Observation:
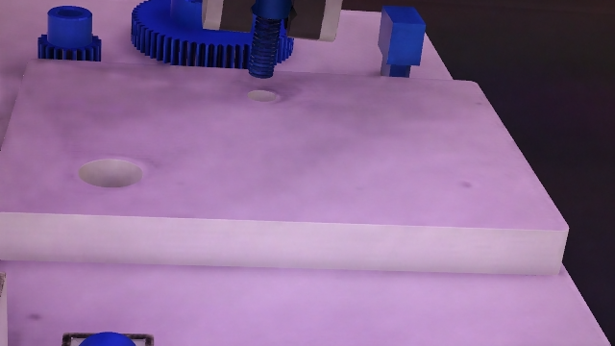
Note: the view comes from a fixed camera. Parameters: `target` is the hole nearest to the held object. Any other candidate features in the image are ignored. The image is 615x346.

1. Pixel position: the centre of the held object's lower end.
(260, 73)
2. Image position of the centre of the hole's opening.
(261, 95)
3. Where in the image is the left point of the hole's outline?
(247, 94)
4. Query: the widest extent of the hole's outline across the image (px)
28 px
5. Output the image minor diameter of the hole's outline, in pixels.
11 px
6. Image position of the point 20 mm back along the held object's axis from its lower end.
(269, 13)
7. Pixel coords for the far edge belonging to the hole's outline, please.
(262, 90)
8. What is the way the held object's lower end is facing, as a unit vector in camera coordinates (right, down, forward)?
[-0.15, 0.88, 0.44]
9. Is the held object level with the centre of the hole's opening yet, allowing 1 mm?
no
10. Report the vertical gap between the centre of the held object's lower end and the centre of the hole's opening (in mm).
6.1 mm
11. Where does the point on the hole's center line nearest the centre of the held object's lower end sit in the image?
(263, 77)
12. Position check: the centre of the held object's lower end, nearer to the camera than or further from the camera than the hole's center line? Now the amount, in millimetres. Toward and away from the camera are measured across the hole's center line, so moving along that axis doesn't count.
further, 3.4 mm
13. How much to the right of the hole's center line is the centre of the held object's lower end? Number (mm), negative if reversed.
-1.1
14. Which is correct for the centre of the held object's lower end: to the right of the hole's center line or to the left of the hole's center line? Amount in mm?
left, 1.1 mm
